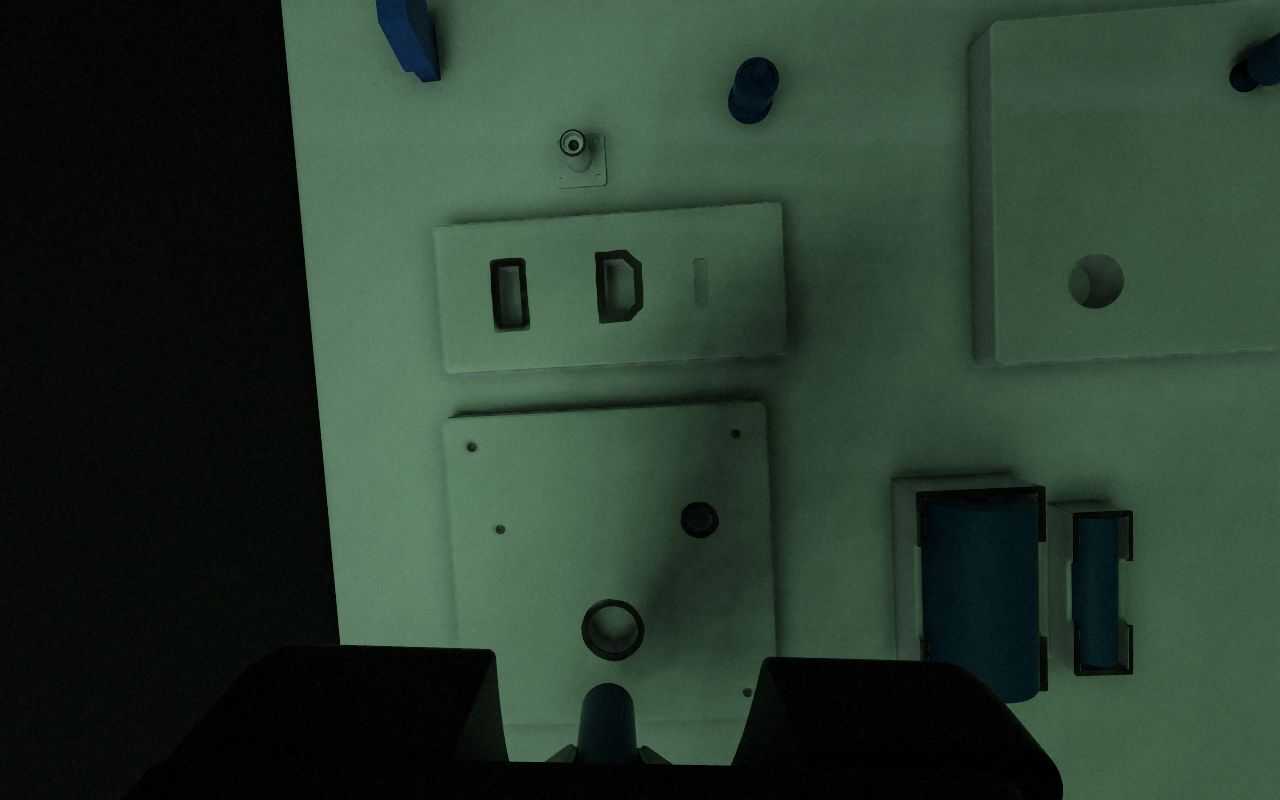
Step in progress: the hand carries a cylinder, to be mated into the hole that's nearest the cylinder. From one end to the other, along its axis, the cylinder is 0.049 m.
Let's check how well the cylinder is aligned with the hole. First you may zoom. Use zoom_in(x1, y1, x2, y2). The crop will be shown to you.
zoom_in(510, 480, 830, 800)
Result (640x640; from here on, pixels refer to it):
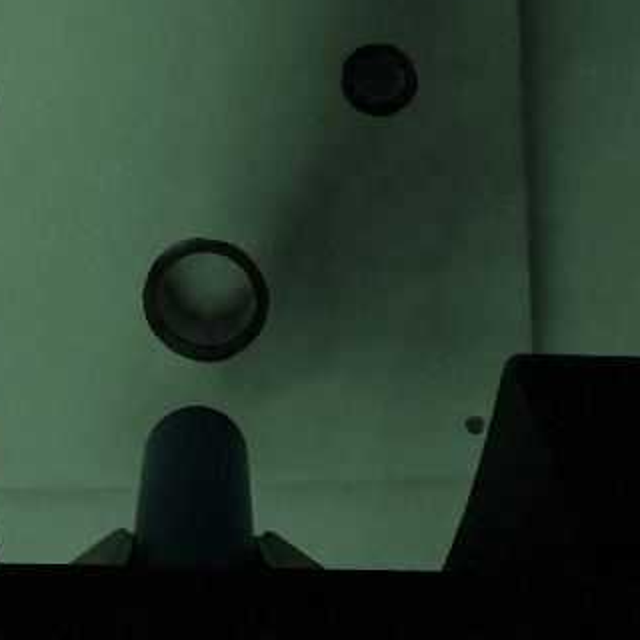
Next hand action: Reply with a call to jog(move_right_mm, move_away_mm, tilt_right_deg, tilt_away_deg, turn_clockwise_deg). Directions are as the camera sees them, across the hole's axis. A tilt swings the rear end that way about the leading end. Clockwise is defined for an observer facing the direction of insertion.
jog(-2.7, -12.6, -4, 8, 0)
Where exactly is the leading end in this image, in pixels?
[195, 458]
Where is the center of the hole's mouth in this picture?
[206, 300]
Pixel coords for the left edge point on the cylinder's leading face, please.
[143, 450]
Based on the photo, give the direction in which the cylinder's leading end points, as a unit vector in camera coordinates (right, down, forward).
[-0.05, 0.07, 1.00]
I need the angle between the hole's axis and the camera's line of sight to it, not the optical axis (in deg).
27 degrees
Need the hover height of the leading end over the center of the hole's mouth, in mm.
23.8 mm
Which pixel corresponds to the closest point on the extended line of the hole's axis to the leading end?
[191, 376]
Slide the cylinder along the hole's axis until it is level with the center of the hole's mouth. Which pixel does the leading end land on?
[209, 372]
